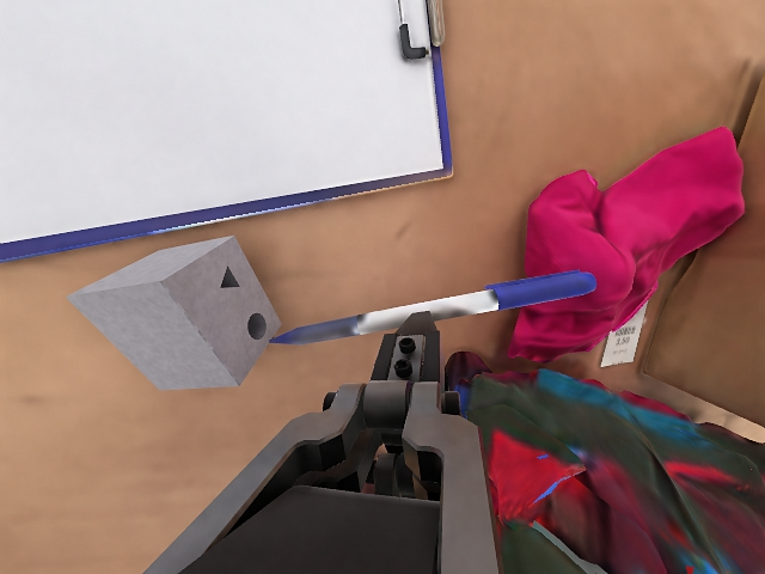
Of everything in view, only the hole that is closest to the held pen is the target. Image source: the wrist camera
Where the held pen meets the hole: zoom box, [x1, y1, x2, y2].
[240, 290, 360, 410]
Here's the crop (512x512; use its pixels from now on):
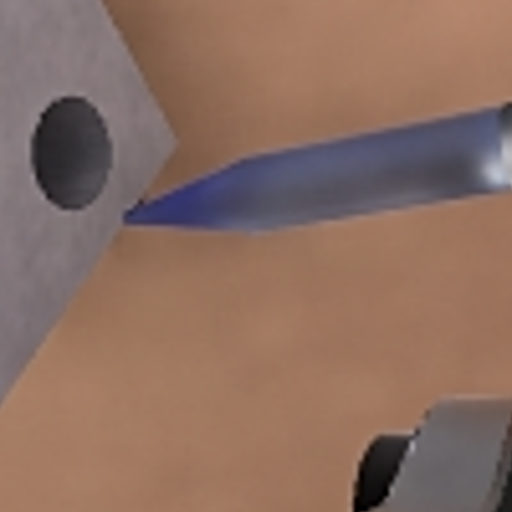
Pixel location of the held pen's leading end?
(125, 218)
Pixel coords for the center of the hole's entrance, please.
(73, 152)
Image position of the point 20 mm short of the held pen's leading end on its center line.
(284, 189)
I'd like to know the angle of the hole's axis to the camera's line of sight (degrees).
51
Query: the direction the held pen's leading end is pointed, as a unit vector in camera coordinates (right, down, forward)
[-0.98, 0.19, 0.08]
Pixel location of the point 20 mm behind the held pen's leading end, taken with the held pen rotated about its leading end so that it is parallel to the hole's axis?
(276, 204)
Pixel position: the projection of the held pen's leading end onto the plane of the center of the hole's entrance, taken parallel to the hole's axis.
(65, 224)
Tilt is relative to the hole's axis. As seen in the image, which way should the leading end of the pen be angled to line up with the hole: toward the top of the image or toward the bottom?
top
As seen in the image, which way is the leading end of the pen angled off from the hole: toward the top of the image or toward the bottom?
bottom
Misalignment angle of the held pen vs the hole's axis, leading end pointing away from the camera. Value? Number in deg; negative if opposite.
-7
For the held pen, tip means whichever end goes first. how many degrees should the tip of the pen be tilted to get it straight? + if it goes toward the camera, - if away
-7°
